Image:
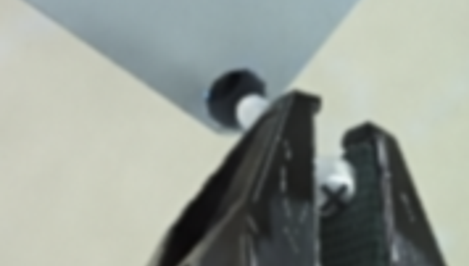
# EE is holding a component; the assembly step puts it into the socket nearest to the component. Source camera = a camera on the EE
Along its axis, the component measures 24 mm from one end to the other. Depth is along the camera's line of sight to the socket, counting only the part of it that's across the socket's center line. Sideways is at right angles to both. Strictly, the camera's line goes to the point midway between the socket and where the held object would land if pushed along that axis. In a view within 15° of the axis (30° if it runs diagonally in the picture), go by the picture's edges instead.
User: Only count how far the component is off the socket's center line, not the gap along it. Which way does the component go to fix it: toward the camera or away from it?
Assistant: Away from the camera, 2 mm.

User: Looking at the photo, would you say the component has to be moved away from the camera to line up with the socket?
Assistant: Yes

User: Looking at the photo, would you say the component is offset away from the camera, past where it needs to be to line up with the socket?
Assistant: No
